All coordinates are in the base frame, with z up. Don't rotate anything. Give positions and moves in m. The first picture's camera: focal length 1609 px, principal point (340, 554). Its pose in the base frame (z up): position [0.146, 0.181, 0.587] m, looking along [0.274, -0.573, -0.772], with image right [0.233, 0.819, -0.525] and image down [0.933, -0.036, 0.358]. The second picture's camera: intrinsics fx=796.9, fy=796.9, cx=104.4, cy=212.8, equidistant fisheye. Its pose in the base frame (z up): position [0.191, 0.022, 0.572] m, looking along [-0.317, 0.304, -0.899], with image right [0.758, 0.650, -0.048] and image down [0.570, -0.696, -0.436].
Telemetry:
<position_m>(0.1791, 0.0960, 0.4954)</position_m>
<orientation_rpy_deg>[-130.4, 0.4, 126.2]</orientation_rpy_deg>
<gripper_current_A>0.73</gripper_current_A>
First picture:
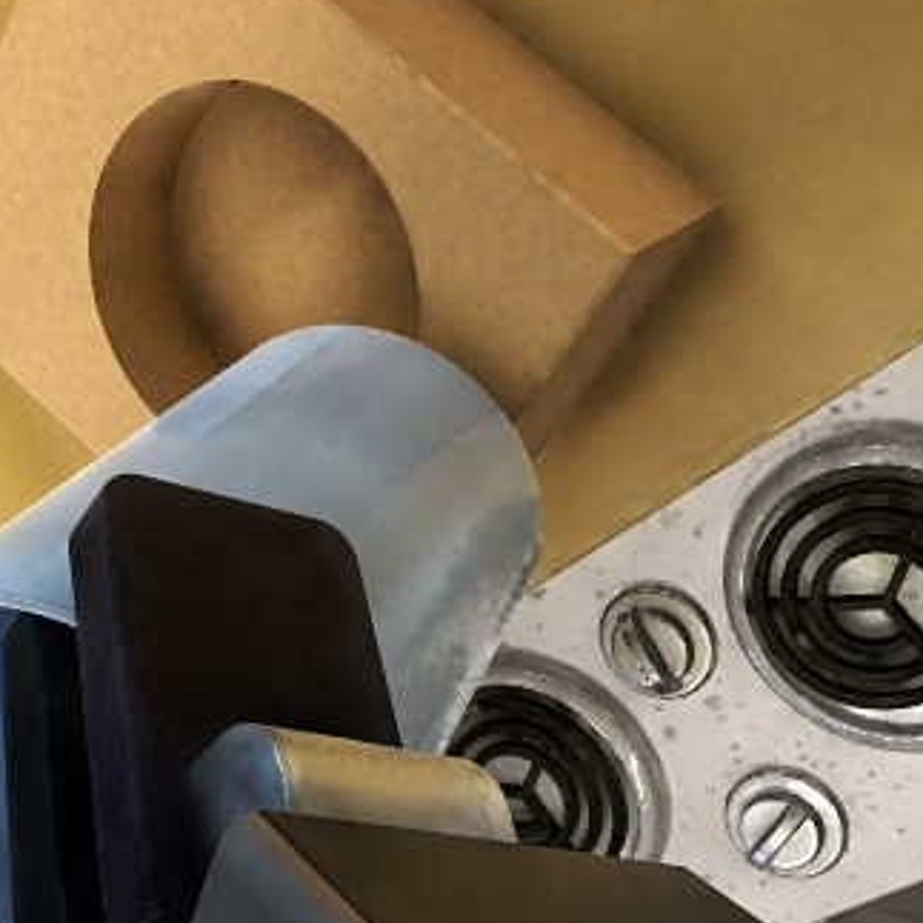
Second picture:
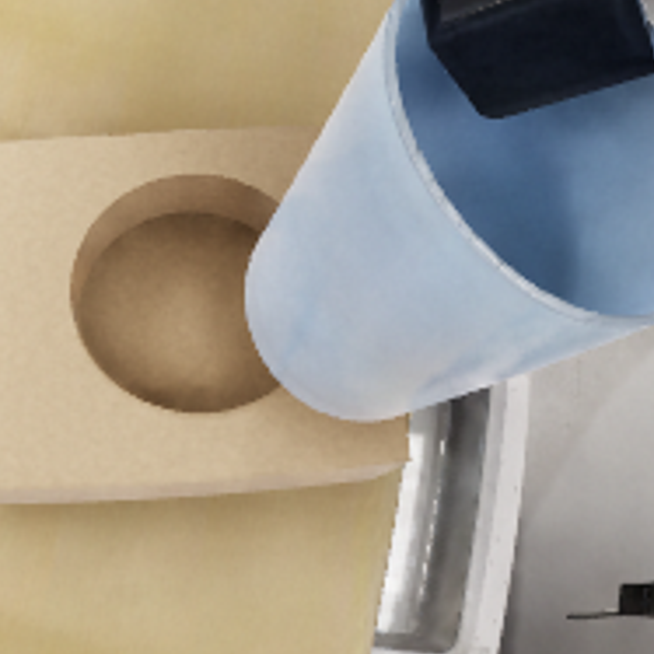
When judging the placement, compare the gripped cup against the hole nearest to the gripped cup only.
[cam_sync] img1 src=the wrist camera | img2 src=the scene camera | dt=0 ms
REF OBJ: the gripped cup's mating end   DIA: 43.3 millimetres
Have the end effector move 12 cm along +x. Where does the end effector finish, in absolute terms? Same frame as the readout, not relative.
(0.2991, 0.0960, 0.4954)
